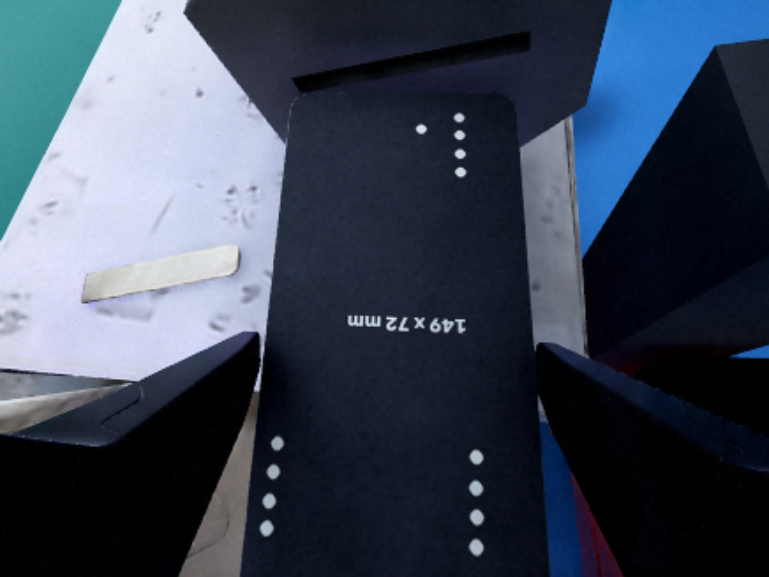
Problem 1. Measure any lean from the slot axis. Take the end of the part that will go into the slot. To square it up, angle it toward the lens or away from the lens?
Away from the lens
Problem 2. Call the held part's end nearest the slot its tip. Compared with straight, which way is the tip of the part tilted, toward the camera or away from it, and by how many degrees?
Toward the camera, 7°
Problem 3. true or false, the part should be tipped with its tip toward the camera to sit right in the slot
false
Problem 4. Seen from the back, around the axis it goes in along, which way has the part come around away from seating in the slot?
Clockwise
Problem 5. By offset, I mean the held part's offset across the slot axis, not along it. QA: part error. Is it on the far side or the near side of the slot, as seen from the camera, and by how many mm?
Far side, 3 mm
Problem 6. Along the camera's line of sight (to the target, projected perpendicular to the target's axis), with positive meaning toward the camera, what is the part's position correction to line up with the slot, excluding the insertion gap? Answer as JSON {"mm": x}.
{"mm": 3}
